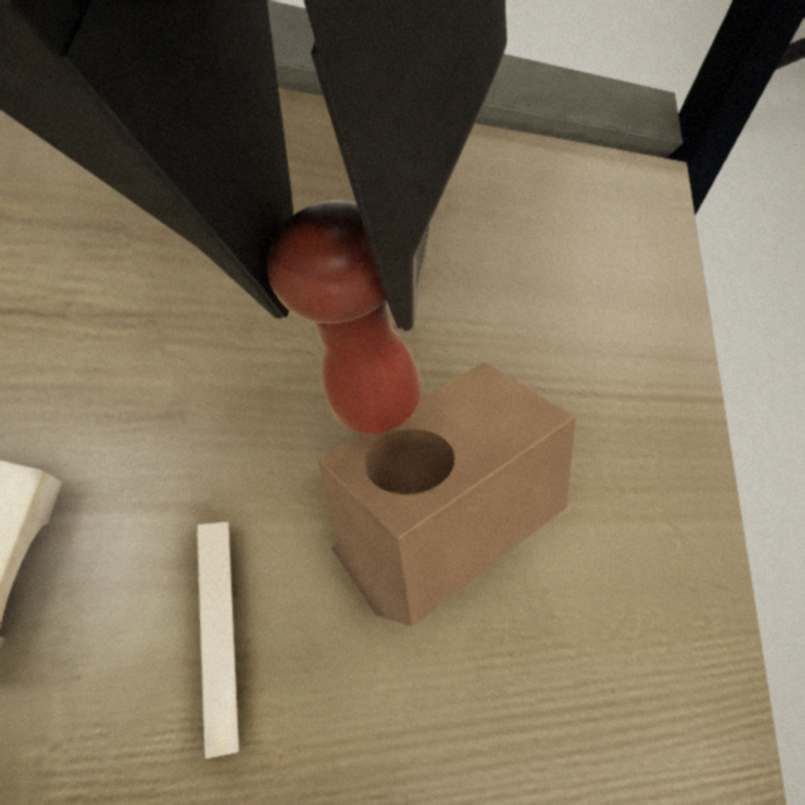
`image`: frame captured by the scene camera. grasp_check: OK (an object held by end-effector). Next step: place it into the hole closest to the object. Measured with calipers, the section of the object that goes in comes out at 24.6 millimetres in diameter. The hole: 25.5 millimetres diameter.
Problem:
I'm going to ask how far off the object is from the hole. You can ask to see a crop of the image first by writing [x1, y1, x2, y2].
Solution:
[140, 90, 630, 580]
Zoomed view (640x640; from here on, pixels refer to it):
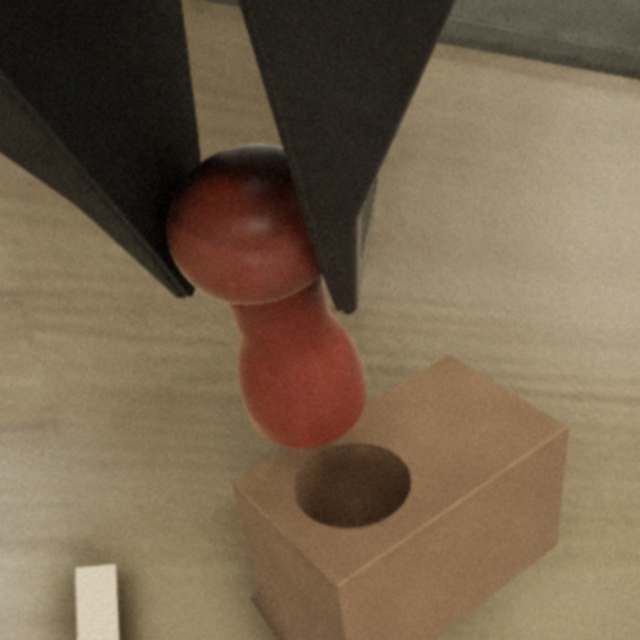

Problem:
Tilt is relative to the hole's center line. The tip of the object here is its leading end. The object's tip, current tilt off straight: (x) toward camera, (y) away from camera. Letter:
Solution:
y

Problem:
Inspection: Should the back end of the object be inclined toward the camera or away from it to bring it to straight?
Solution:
The back end should be inclined 14° away from the camera.

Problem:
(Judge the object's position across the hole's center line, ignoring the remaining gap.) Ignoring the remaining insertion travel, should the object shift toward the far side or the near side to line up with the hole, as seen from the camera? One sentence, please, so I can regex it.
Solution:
It should shift toward the near side.

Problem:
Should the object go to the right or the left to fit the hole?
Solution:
It should go to the right.

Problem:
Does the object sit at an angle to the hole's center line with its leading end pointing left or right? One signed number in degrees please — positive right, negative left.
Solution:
+5

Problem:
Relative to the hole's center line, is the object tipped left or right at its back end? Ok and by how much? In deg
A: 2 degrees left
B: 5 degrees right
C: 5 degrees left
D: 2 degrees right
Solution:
C
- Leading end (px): (308, 400)
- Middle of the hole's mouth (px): (352, 483)
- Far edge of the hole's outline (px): (345, 443)
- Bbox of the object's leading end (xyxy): [249, 353, 367, 450]
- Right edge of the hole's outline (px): (410, 474)
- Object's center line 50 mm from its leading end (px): (250, 209)
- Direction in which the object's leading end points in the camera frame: [0.14, 0.57, 0.81]
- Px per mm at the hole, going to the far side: 3.3
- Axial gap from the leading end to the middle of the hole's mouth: 22.2 mm
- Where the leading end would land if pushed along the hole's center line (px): (320, 477)
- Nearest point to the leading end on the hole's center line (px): (342, 404)
